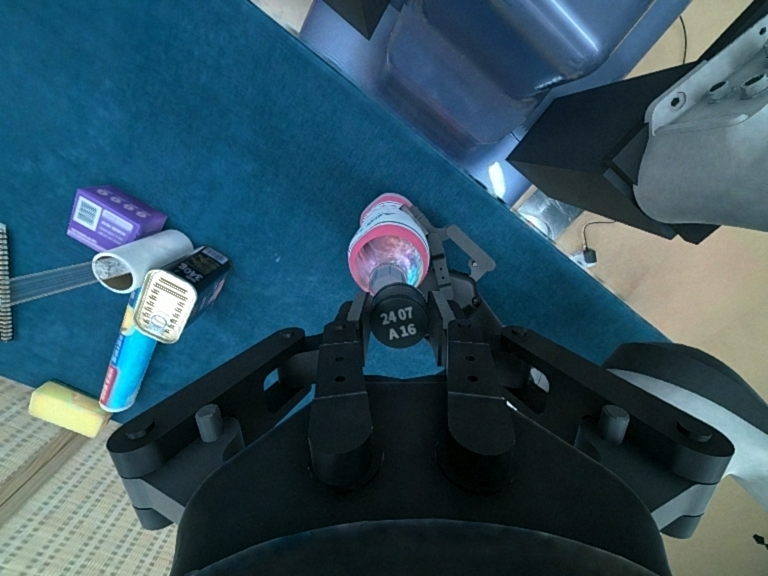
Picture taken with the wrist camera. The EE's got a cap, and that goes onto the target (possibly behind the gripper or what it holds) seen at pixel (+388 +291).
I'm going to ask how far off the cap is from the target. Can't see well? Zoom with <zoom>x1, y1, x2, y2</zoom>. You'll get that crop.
<zoom>320, 220, 460, 360</zoom>
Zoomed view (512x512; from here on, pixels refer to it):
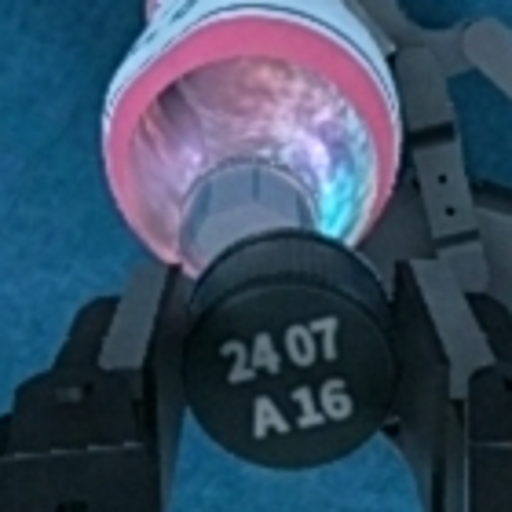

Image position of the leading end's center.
(288, 323)

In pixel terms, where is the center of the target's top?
(249, 261)

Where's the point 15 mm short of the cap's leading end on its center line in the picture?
(290, 367)

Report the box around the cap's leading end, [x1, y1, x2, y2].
[186, 226, 391, 414]

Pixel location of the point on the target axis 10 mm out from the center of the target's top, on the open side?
(248, 288)

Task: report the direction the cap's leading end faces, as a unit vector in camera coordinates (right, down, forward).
[0.03, -0.34, 0.94]

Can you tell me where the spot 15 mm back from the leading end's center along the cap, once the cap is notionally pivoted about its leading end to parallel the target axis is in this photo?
(291, 378)

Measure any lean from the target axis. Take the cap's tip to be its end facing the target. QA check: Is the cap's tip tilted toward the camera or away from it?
The tip is tilted 6.6° away from the camera.

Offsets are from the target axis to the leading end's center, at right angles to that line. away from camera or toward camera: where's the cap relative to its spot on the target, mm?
toward camera, 4.8 mm

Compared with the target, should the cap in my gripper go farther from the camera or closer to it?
It should go farther from the camera.
